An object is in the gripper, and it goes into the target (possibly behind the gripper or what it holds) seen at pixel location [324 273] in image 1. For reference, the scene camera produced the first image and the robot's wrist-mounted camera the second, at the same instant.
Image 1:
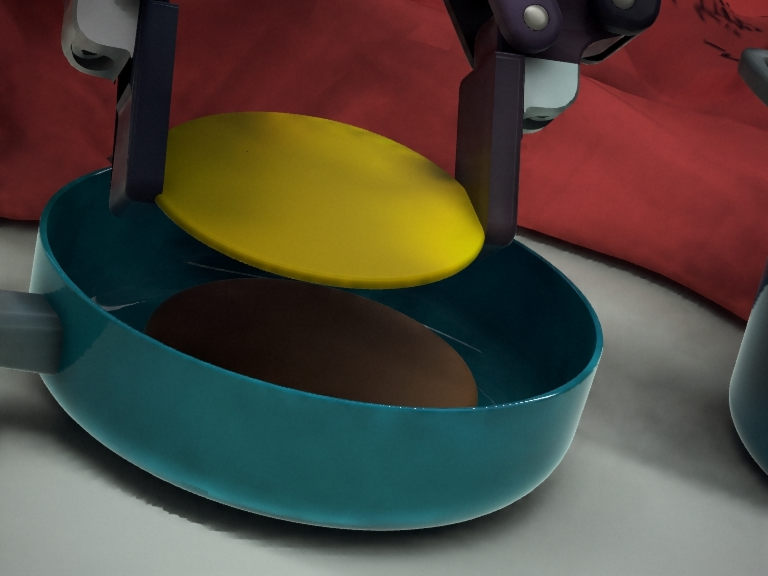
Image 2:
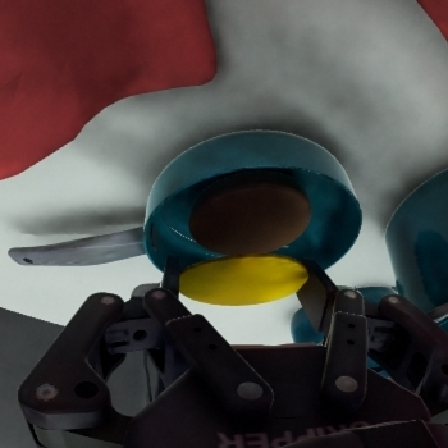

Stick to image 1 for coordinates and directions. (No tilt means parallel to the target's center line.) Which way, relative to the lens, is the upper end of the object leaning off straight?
Toward the lens

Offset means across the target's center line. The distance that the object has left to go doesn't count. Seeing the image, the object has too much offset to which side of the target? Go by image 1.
The left

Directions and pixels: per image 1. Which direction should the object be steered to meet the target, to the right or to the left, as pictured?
It should be steered to the right.

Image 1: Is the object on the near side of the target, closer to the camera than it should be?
Yes

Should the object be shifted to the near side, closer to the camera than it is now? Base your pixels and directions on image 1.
No

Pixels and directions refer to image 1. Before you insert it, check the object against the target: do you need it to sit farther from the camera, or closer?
Farther
